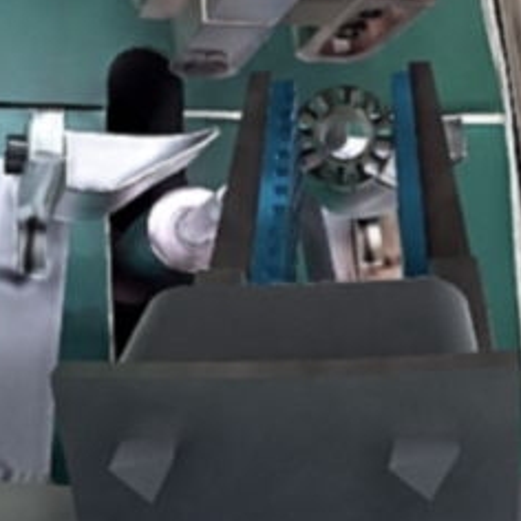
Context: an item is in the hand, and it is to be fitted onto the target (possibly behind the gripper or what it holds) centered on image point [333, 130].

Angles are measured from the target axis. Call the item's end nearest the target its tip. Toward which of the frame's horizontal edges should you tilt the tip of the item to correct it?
Toward the bottom edge
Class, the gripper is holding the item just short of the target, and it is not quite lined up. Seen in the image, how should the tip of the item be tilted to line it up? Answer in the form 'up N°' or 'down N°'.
down 7°
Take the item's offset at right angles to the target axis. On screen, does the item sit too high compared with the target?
No
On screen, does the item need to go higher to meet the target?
Yes
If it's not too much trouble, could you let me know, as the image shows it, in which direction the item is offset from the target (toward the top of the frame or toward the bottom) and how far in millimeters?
Toward the bottom of the frame, 4 mm
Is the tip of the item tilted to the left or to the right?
The tip is tilted to the right.
